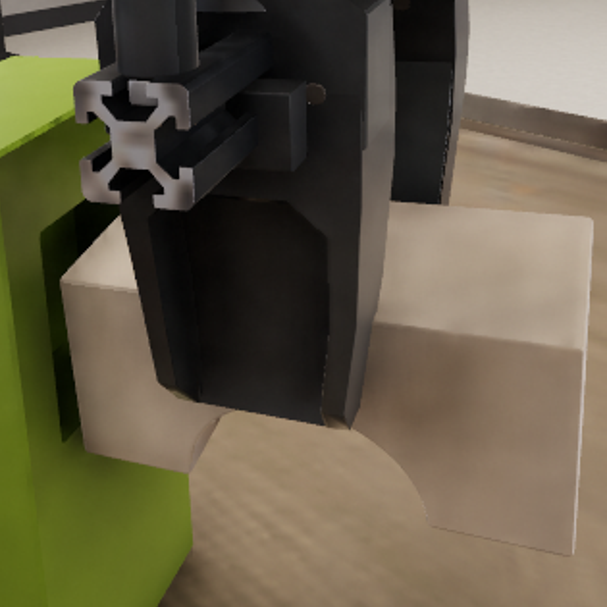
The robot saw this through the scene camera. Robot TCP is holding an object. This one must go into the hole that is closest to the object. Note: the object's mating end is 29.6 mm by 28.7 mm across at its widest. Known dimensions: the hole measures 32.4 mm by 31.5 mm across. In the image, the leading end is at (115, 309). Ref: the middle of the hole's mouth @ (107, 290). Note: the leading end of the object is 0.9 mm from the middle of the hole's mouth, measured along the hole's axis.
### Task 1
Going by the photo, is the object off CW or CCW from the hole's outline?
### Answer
It's off 6° CCW.
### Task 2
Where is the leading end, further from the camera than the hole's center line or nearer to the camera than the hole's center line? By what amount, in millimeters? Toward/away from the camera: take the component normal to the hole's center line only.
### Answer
2.2 mm further
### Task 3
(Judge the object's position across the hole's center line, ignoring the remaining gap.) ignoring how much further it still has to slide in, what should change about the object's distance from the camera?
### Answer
make it closer
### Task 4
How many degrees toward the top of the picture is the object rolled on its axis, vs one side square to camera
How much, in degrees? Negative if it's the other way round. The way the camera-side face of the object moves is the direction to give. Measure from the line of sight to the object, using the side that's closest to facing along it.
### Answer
-36
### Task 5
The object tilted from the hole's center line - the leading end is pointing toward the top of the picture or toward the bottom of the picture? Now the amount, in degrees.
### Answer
1° down
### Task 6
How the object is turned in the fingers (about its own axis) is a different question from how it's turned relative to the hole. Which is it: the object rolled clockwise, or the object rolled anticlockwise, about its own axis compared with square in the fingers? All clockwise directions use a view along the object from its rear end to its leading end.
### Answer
Anticlockwise
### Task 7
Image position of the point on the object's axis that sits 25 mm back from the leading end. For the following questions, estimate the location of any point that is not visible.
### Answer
(279, 334)
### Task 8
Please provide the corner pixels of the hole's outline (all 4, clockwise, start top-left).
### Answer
(38, 233), (146, 153), (159, 334), (62, 445)
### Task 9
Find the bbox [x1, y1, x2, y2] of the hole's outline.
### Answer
[38, 153, 159, 445]
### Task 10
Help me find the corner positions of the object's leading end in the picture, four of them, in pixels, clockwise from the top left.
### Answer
(145, 179), (165, 335), (83, 453), (52, 277)
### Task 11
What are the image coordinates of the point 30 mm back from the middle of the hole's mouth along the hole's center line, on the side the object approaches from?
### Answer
(306, 320)
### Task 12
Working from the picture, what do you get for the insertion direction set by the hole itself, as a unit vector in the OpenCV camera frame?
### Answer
[-0.90, -0.06, 0.44]
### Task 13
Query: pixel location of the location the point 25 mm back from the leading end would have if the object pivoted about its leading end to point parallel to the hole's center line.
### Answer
(278, 336)
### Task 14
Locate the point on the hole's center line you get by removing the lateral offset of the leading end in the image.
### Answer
(112, 290)
